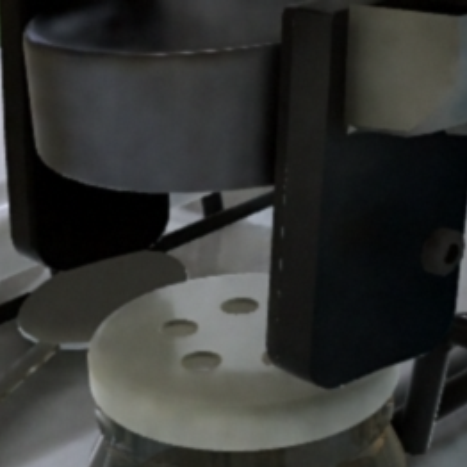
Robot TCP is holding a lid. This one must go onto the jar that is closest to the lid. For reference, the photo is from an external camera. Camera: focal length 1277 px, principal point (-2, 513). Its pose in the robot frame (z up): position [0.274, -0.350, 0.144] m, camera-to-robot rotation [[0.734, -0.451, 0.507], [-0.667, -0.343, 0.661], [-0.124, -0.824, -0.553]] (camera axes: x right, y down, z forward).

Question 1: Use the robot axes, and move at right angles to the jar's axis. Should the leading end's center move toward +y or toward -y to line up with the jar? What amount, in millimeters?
+y, 0.3 mm
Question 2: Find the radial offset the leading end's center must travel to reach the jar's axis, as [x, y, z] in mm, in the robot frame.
[2.3, 0.3, 0.0]
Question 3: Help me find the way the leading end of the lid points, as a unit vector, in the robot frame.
[0.00, -0.02, -1.00]
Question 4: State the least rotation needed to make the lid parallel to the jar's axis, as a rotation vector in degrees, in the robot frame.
[1, 0, 0]
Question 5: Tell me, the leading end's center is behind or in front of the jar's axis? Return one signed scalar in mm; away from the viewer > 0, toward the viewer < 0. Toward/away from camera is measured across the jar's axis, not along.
-1.9
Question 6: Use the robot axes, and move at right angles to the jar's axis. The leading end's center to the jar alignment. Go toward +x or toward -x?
+x
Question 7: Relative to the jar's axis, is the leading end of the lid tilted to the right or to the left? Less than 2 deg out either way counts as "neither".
neither
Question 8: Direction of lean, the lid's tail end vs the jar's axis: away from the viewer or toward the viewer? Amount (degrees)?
away, 1 deg
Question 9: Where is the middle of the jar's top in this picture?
(240, 333)
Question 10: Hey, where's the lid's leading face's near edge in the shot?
(225, 194)
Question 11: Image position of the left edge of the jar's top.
(87, 341)
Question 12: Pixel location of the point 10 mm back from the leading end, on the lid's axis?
(221, 38)
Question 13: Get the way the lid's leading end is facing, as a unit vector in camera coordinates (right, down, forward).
[0.14, 0.83, 0.54]
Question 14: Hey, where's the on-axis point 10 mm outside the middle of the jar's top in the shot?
(238, 260)
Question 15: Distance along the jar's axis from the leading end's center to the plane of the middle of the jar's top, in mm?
27.2 mm
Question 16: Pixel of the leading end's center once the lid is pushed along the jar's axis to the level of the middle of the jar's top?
(230, 341)
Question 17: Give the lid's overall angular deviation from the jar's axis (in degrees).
1 deg
